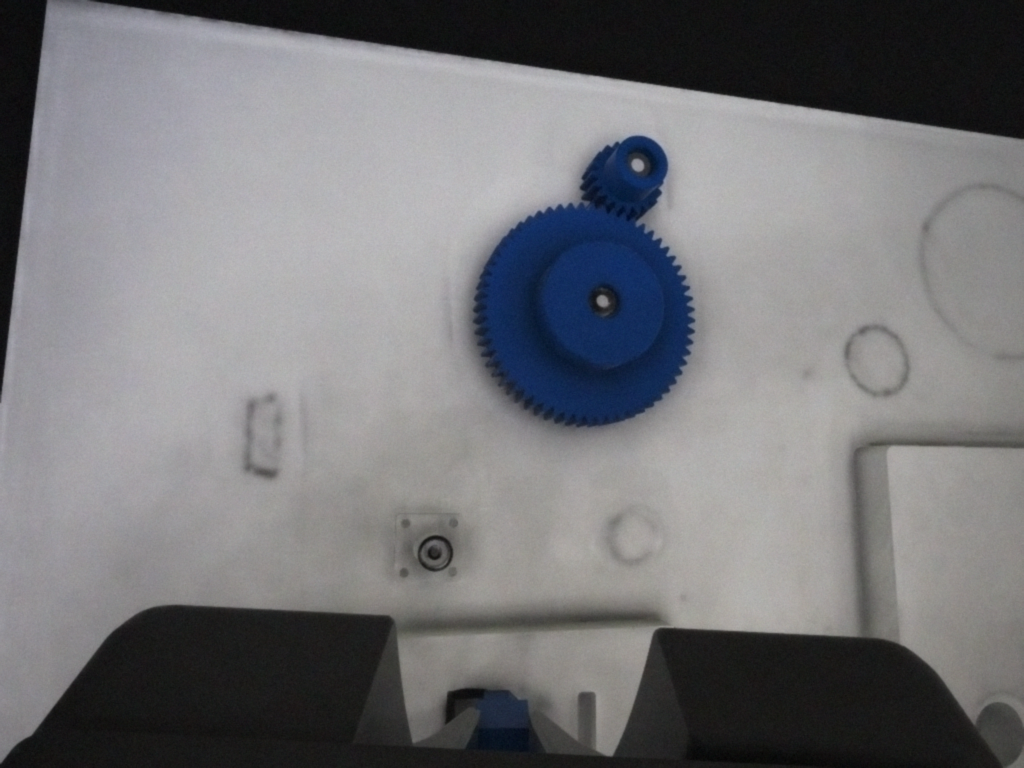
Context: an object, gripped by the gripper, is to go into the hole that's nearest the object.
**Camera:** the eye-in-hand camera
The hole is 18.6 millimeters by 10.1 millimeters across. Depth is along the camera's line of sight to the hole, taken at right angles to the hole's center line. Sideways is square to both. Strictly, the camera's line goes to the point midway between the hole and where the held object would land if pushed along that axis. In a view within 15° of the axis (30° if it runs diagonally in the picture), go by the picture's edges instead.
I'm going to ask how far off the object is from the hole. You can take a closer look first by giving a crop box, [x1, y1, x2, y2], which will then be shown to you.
[420, 618, 570, 768]
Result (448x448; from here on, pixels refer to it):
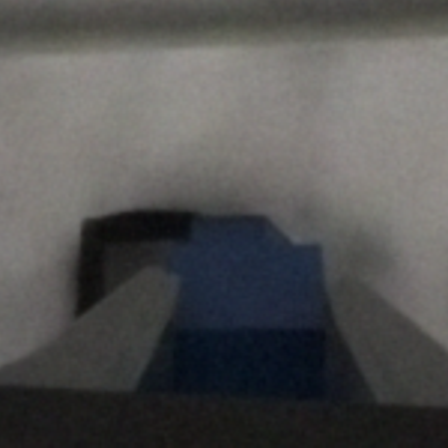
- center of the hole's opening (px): [162, 359]
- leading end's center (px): [248, 326]
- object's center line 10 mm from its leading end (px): [247, 383]
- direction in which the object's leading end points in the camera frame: [0.00, 0.07, 1.00]
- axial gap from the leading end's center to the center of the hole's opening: 2.5 mm
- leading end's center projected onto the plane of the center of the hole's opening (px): [242, 315]
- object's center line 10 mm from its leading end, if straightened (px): [276, 372]
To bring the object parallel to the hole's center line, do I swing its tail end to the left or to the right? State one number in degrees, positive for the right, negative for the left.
13
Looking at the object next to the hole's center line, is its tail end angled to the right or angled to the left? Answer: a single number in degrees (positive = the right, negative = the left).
-13
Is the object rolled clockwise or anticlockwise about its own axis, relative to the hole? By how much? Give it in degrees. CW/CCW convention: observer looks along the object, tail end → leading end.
1° anticlockwise
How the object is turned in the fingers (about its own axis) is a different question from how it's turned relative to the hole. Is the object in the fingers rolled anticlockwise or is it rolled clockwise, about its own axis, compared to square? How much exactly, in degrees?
3° anticlockwise
